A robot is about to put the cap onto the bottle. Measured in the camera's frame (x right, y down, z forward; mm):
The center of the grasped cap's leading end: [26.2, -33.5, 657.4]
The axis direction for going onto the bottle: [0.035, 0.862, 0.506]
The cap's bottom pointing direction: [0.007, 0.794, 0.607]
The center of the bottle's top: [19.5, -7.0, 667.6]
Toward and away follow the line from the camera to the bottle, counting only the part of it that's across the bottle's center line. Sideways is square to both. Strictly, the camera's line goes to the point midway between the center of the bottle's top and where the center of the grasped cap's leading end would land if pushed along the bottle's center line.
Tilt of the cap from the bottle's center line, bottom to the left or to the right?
Left
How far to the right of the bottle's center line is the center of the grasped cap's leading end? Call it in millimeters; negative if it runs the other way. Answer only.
8
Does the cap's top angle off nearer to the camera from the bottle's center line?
Yes
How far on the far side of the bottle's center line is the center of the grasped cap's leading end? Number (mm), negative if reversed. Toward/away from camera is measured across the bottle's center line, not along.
5
